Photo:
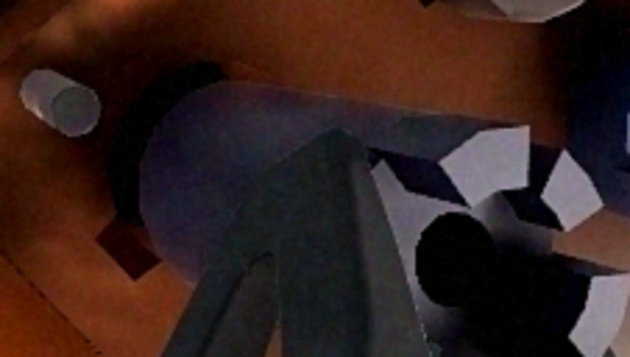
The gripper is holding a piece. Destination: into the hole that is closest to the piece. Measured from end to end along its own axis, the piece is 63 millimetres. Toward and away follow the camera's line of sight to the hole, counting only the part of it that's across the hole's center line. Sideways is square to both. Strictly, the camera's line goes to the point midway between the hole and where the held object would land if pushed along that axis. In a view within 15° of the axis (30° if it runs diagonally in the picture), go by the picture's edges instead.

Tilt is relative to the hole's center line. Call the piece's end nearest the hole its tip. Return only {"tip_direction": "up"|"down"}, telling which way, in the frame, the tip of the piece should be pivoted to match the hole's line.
{"tip_direction": "up"}
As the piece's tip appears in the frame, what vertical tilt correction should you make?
Tip tilted up
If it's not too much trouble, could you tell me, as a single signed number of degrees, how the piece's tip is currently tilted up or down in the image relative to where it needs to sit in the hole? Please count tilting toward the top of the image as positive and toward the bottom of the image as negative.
-5°
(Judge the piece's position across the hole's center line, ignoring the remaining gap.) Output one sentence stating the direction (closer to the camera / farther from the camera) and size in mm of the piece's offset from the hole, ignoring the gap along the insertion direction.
The piece is 2.5 mm farther from the camera.
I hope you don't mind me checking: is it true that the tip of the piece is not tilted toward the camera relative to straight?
No
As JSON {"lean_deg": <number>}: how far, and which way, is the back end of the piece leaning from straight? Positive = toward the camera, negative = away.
{"lean_deg": -9}
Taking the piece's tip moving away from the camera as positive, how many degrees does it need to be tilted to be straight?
9°
